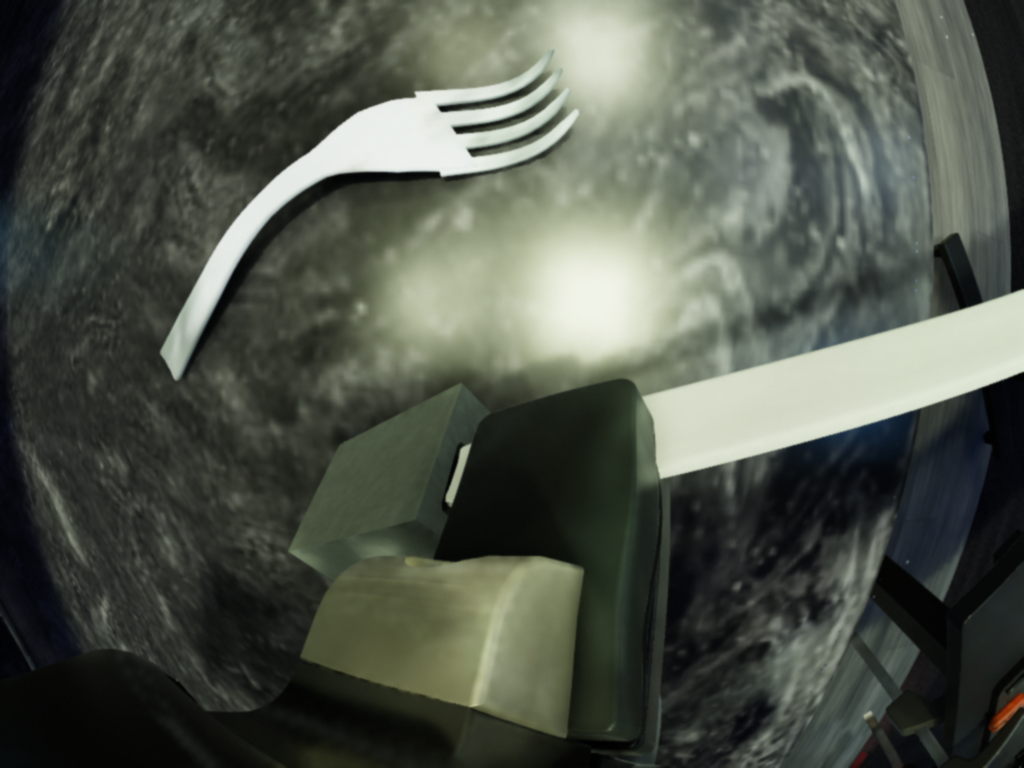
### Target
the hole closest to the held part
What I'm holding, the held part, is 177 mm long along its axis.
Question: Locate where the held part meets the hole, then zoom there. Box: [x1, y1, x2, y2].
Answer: [310, 240, 830, 760]
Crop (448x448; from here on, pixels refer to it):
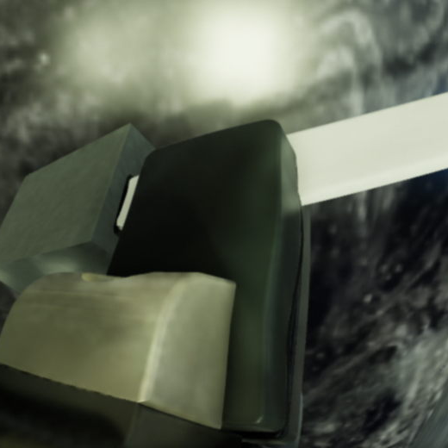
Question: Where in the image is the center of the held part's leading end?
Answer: (128, 205)
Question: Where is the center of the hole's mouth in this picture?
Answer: (128, 207)
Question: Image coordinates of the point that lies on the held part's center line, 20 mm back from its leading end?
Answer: (241, 183)
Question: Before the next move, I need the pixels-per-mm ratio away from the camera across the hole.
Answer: 3.5
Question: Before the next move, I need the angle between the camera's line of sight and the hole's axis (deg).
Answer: 50
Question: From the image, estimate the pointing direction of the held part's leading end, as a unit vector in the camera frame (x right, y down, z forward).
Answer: [-0.85, 0.25, 0.46]
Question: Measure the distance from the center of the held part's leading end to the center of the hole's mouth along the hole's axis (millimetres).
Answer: 5
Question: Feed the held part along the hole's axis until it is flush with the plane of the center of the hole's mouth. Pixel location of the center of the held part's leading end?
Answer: (106, 213)
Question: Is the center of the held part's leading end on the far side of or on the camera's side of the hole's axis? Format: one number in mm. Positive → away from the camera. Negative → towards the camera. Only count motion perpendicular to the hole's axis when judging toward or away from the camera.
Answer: -6
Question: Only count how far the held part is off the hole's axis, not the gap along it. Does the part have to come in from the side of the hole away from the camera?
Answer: No
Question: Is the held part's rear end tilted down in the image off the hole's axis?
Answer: yes
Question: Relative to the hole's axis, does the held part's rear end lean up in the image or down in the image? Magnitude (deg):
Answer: 7° down
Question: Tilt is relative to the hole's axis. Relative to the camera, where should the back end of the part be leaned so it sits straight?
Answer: Toward the camera
